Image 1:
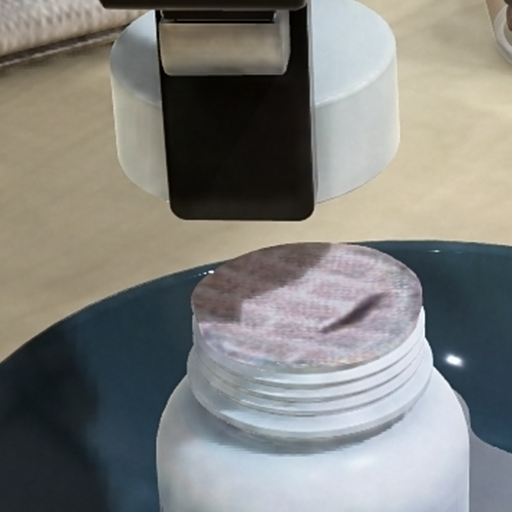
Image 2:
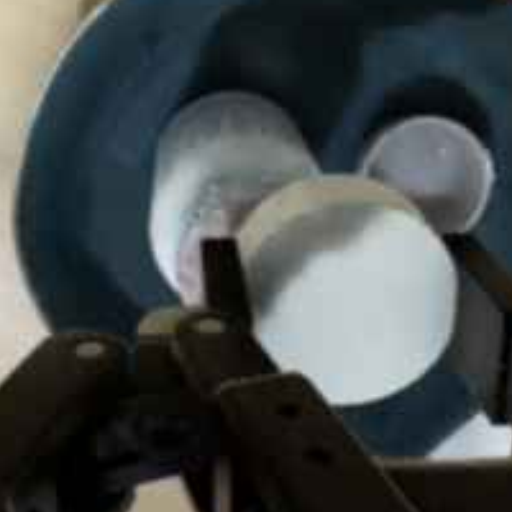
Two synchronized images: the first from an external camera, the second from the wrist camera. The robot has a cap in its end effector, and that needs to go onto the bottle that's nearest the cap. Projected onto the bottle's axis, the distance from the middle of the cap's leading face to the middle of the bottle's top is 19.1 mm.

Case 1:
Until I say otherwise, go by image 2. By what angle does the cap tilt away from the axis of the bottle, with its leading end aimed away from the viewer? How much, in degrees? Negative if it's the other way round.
1
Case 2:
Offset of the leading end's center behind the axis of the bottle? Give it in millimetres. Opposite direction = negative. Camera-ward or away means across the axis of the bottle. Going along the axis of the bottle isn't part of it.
-3.7
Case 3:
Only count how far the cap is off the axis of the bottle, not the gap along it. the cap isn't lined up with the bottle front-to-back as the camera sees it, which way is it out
forward, toward the camera
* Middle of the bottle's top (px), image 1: (305,299)
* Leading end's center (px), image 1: (258,143)
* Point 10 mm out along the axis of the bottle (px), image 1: (303,244)
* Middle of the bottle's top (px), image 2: (253,270)
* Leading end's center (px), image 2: (331,272)
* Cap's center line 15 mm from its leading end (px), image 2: (345,303)
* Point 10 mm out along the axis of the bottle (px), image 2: (256,289)
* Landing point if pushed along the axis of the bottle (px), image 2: (317,237)
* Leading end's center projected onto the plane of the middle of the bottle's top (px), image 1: (263,248)
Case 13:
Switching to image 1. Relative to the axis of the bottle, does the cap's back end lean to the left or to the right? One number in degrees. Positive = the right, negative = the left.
-1
